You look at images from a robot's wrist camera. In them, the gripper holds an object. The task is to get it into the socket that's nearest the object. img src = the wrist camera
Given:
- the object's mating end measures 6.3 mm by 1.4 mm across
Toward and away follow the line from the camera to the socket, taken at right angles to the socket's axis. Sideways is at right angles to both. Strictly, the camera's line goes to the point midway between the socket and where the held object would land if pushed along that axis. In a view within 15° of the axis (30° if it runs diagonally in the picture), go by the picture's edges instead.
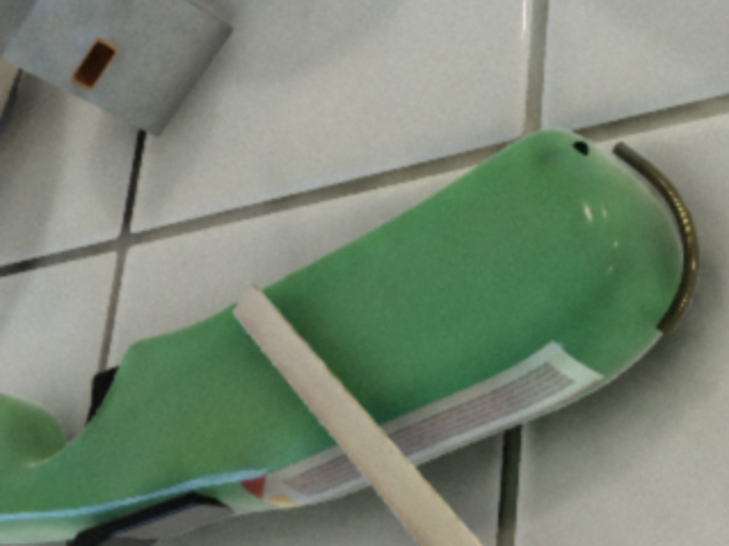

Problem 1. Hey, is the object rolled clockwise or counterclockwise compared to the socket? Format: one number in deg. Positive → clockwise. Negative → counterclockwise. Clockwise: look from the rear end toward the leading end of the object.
-1
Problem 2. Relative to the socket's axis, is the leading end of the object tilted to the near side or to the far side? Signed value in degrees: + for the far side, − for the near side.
6
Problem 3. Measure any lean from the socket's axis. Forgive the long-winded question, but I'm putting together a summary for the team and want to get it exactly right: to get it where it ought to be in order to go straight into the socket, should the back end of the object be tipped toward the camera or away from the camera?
Away
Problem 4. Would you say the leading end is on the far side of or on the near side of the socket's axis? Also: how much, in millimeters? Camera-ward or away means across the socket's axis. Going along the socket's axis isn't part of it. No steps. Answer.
far side, 0.1 mm
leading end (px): (244, 299)
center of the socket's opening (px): (94, 64)
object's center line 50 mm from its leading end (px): (392, 477)
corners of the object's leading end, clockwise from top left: (250, 282), (257, 285), (237, 315), (231, 312)
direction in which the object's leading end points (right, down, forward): [-0.43, -0.48, 0.76]
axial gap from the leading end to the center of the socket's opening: 87.0 mm
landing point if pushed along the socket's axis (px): (87, 69)
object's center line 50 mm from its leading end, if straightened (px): (387, 509)
